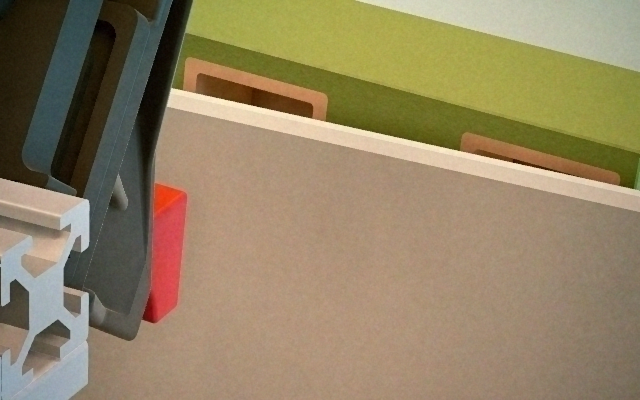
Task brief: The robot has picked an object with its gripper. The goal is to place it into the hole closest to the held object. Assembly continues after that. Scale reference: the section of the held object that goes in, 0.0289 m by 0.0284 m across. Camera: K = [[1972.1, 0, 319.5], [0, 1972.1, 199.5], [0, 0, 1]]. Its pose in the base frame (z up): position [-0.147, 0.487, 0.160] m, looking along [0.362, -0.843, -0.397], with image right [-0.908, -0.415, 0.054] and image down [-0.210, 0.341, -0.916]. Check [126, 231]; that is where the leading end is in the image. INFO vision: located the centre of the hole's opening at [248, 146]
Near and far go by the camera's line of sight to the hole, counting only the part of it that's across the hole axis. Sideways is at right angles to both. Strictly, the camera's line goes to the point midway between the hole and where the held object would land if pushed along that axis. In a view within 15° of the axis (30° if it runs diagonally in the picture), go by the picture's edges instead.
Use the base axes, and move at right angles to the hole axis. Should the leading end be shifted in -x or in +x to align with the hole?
-x
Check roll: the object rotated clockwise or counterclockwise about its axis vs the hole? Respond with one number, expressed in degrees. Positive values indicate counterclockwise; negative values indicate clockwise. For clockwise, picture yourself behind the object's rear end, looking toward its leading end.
-1
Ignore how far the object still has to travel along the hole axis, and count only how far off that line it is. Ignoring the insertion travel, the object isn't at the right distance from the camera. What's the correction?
Bring it closer to the camera.
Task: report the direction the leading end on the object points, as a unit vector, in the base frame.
[0.00, -1.00, 0.01]
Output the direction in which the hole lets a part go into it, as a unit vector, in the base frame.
[0.00, -1.00, 0.00]
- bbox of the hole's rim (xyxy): [187, 72, 313, 221]
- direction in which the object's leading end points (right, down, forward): [0.41, -0.35, 0.84]
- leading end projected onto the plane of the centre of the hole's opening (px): [237, 151]
